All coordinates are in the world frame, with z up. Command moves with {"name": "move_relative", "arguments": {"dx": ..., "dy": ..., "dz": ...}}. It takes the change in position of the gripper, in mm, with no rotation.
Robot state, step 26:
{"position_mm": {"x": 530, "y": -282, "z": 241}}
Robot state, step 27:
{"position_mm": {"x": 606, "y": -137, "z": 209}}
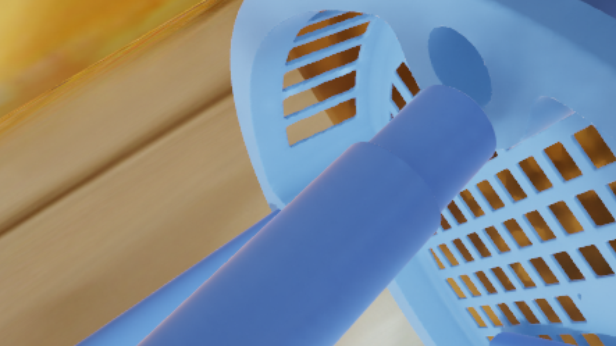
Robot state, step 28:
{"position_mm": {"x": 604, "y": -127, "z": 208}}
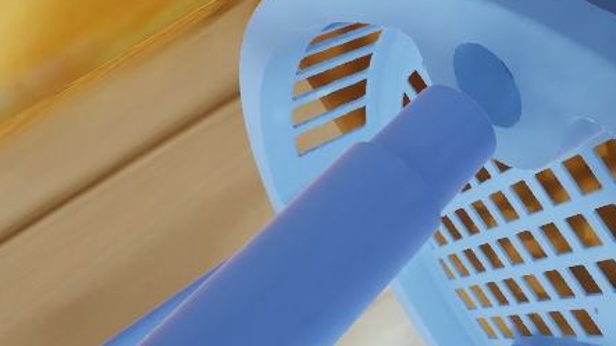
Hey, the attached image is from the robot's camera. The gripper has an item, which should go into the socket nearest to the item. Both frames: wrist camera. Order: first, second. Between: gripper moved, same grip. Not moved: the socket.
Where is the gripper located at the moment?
{"x": 604, "y": -127, "z": 208}
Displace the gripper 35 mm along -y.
{"name": "move_relative", "arguments": {"dx": 0, "dy": -35, "dz": 0}}
